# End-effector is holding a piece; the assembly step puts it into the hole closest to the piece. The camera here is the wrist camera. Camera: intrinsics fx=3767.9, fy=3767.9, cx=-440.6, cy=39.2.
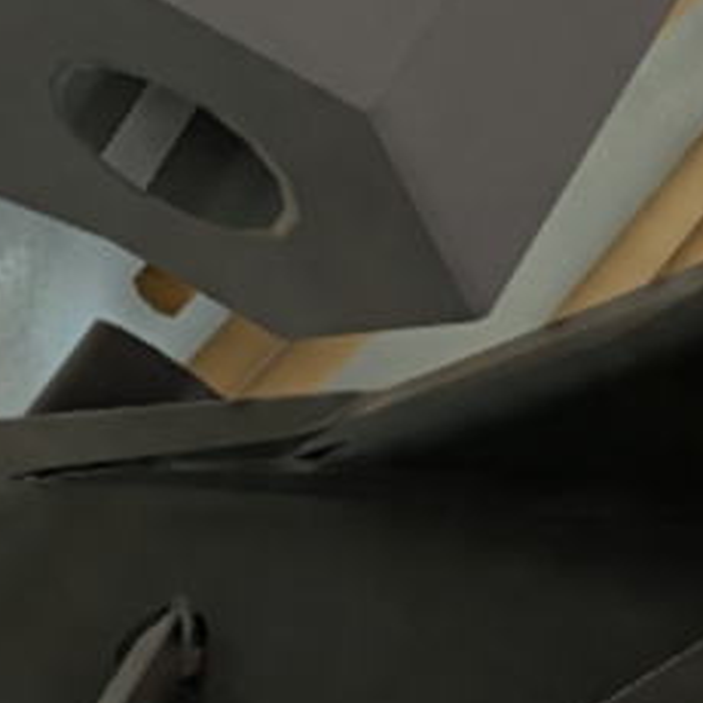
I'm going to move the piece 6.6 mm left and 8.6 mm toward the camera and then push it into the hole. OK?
No. That move goes the wrong way. Swing the piece's back end 5° right and 12° toward the camera, pivoting on its leading end. Move the piece 6.6 mm left and 8.6 mm away from the camera. Then guide it straight in.
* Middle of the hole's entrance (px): (171, 150)
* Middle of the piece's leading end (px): (187, 391)
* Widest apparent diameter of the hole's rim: 256 px
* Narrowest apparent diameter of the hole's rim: 101 px
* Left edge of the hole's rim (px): (61, 81)
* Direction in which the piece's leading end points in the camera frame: [0.62, -0.78, 0.12]
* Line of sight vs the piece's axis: 82°
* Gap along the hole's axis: 13.2 mm
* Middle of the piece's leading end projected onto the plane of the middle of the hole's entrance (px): (332, 162)
